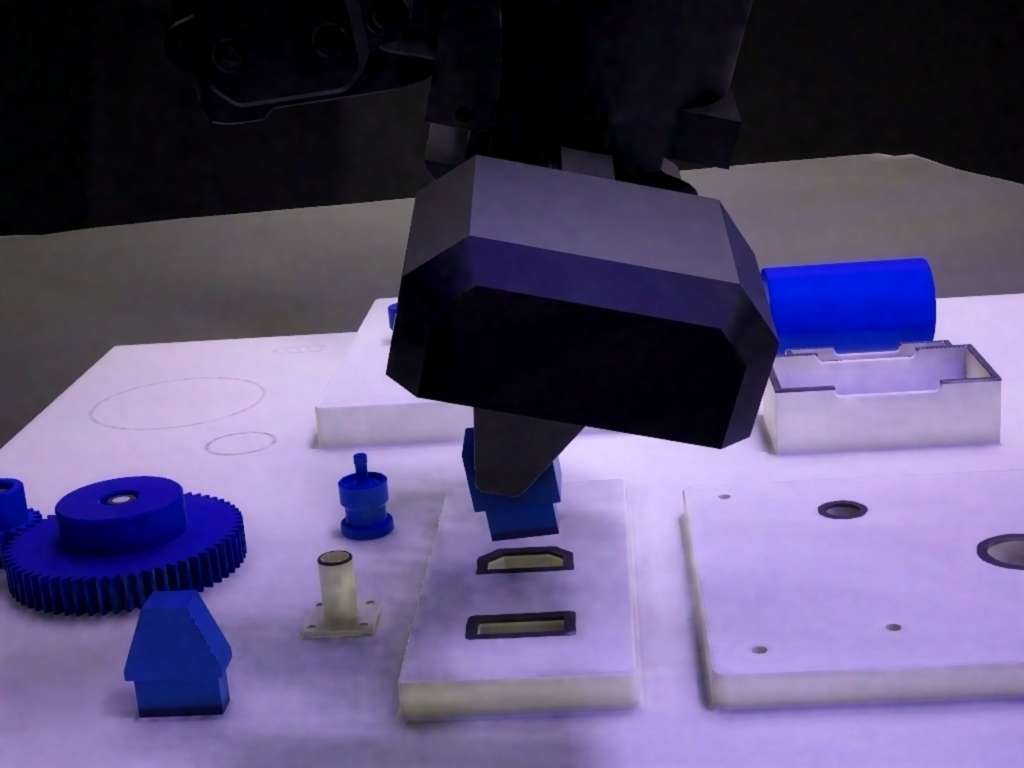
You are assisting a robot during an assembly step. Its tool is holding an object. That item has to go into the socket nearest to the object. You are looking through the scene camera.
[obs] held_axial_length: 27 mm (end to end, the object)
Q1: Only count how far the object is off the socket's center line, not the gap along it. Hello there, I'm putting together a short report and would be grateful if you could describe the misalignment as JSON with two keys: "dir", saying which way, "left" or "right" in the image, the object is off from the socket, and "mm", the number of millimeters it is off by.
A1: {"dir": "right", "mm": 0.7}
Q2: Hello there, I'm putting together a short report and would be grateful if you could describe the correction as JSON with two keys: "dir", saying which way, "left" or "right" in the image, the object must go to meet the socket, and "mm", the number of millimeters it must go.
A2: {"dir": "left", "mm": 0.7}
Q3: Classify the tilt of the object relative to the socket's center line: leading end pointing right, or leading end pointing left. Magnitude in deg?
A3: right, 6°
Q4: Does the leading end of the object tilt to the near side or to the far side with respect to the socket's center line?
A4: far side
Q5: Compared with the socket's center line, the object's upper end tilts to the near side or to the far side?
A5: near side
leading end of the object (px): (526, 527)
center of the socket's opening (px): (525, 559)
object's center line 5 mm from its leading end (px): (522, 511)
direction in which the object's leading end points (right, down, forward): [0.18, 0.85, 0.49]
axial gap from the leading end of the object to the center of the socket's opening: 8.3 mm
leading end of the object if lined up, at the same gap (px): (523, 528)
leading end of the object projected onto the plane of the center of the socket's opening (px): (528, 559)
